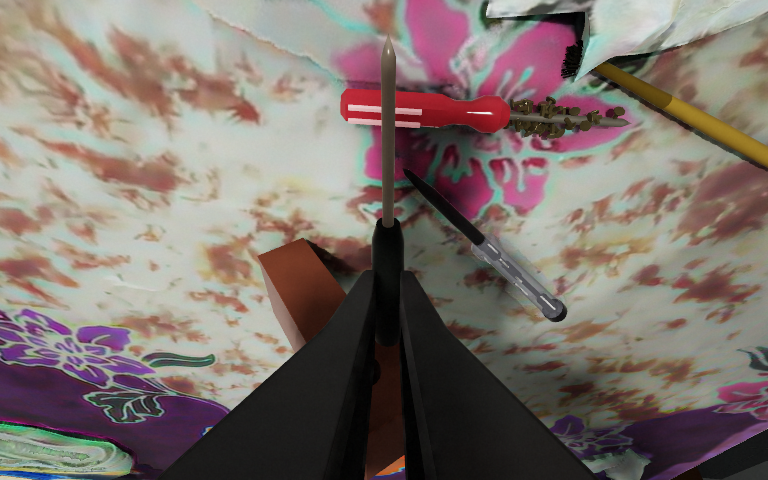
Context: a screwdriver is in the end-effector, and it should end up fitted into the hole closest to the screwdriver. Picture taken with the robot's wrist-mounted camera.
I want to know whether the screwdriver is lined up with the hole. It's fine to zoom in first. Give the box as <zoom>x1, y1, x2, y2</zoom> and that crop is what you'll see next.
<zoom>250, 260, 440, 450</zoom>
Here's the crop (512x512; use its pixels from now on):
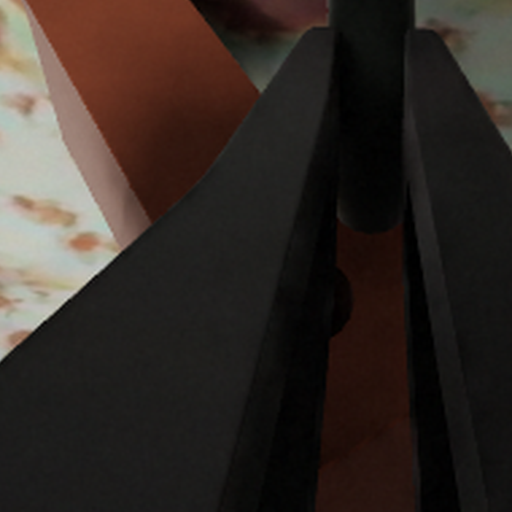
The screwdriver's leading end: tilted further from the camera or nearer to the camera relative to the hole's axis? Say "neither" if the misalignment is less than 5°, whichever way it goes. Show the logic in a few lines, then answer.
Leading end at (371, 209)
30 mm back along its center line: (371, 42)
If it were straight, that would be at (376, 46)
The difference has a component of 4.2 px further from the camera
At about 7.35 px/mm, that's 4.2 / 7.35 = 0.6 mm
Its back end leans asin(0.6 / 30) = 1° that way, so its leading end points nearer to the camera
So: neither
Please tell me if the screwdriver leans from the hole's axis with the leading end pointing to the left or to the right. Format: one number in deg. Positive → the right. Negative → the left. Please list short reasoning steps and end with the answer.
Leading end at (371, 209)
30 mm back along its center line: (371, 42)
If it were straight, that would be at (376, 46)
The difference has a component of 5.0 px to the left
At about 9.7 px/mm, that's 5.0 / 9.7 = 0.5 mm
Its back end leans asin(0.5 / 30) = 1° that way, so its leading end points to the right
So: 1
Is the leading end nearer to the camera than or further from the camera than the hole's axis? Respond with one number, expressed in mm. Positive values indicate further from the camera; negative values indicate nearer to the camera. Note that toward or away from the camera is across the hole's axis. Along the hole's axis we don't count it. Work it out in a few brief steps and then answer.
Leading end at (371, 209), hole at (306, 299)
Gap along the axis ≈ 25.2 mm
Pushed straight in, it lands at (368, 311)
Its miss has a component of 12.4 px nearer to the camera
Scale that way ≈ 6.72 px/mm
Offset = 12.4 / 6.72 = 1.8 mm
So: -1.8
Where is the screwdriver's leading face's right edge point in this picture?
(407, 208)
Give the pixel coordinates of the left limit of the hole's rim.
(258, 300)
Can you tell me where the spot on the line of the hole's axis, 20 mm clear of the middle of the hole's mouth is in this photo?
(303, 220)
